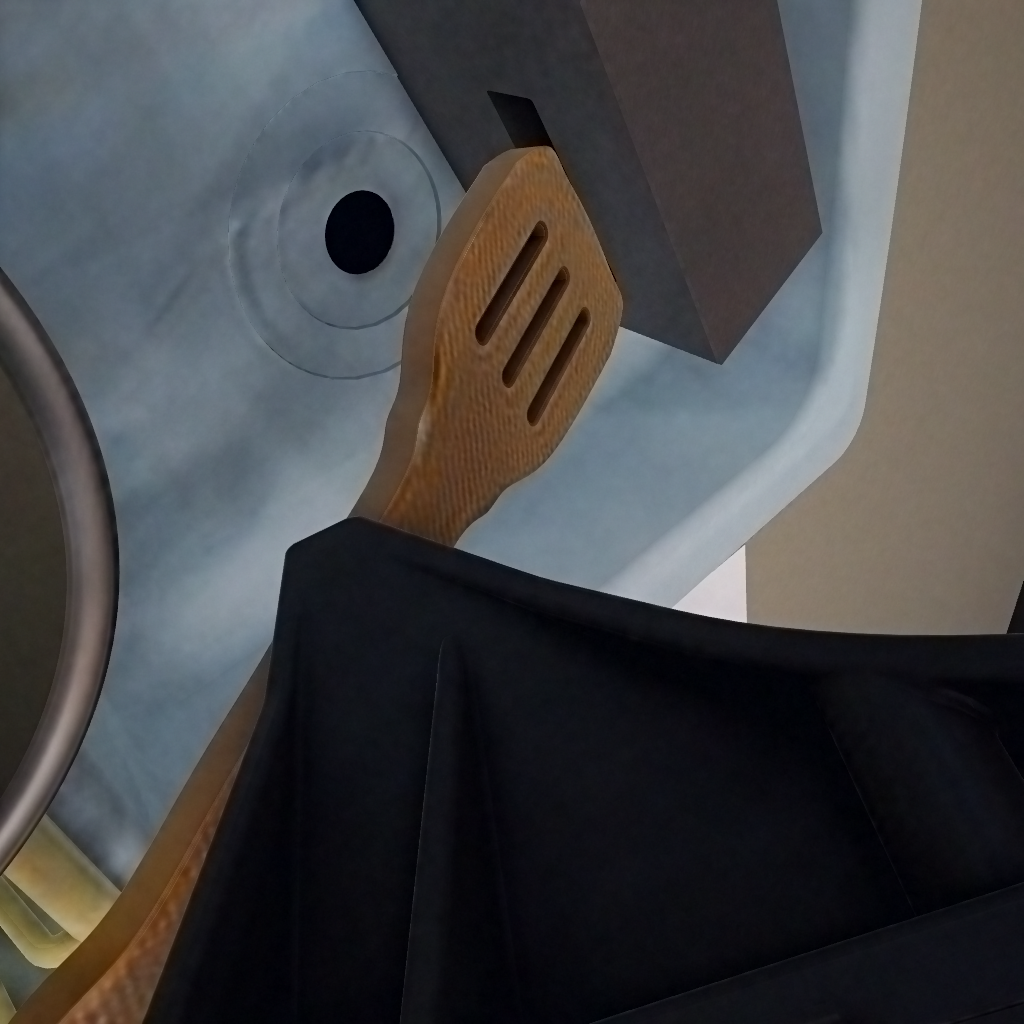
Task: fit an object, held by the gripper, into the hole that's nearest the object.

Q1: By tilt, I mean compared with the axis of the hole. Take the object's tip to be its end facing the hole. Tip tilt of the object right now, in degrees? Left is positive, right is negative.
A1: +7.4°
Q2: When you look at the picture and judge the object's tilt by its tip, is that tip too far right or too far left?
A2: The tip is too far left.
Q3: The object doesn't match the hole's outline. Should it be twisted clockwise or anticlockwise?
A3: clockwise
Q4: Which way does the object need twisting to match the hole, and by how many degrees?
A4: Clockwise, 3.8°
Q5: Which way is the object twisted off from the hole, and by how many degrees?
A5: Counterclockwise, 3.8°
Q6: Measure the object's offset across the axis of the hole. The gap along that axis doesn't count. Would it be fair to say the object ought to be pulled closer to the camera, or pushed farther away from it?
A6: pushed
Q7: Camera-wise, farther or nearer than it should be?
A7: Nearer
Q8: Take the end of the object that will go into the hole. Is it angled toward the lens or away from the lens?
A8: Away from the lens
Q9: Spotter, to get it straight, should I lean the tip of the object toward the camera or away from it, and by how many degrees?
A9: Toward the camera, 15.9°
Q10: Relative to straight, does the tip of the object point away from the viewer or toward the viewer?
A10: away
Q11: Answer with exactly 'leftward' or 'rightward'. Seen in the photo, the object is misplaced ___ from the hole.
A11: rightward
